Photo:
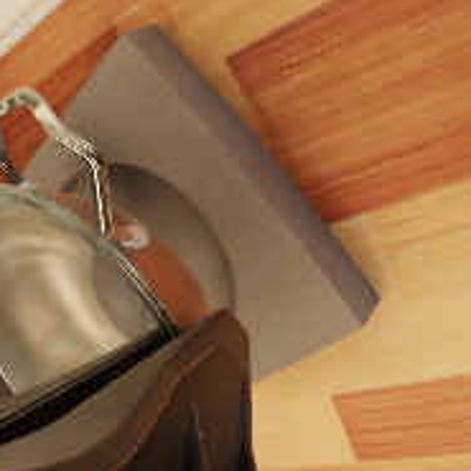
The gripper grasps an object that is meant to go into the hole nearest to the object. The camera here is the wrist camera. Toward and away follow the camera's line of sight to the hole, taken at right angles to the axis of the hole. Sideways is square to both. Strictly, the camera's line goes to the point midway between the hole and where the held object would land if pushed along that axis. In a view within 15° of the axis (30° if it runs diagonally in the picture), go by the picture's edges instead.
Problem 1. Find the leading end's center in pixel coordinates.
x=140, y=301
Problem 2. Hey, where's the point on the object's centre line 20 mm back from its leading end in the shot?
x=90, y=340
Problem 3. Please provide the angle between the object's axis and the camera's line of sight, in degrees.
57°
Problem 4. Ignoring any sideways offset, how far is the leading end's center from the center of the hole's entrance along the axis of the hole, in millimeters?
32.5 mm
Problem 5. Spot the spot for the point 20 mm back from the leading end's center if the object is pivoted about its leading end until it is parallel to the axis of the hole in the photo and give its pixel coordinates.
x=96, y=336
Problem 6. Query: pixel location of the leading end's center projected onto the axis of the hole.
x=73, y=316
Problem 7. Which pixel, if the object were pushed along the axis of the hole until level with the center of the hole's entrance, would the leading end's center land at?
x=199, y=254
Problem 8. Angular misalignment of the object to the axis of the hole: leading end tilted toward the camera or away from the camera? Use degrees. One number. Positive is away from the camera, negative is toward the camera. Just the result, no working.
-10
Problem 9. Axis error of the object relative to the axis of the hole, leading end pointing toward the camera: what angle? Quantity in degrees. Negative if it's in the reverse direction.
10
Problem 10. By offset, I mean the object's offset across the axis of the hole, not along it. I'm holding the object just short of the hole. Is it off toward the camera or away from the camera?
It's off toward the camera.
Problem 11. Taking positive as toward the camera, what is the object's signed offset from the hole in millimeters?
+28.7 mm
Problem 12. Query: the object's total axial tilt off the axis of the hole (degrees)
10°
